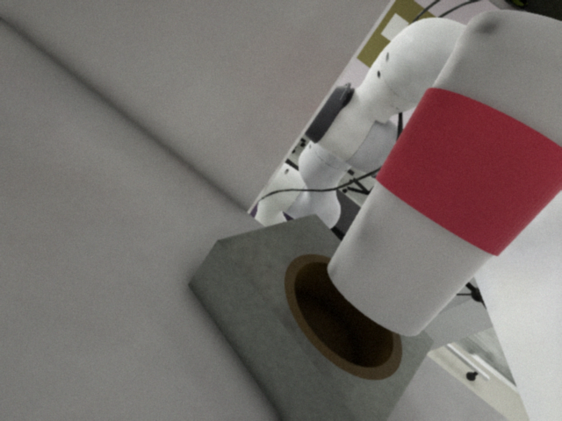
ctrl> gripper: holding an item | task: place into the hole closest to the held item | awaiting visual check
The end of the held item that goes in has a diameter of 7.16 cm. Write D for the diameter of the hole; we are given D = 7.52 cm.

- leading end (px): (372, 295)
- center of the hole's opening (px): (345, 309)
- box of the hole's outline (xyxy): [294, 262, 393, 367]
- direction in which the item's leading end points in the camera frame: [-0.49, 0.82, 0.28]
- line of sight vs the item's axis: 71°
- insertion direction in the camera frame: [-0.52, 0.70, 0.49]
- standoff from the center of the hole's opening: 14.6 mm
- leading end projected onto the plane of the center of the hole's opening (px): (358, 309)
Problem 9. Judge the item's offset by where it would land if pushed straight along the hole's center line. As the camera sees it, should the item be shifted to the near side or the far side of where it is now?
the near side
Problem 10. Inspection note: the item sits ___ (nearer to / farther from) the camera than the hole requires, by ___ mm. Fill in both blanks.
Farther from, 11.6 mm
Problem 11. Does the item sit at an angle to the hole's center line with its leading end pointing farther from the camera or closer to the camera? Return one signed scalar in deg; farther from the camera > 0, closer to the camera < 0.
-10
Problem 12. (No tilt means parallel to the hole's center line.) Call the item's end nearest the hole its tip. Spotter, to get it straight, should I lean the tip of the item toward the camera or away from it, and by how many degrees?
Away from the camera, 10°
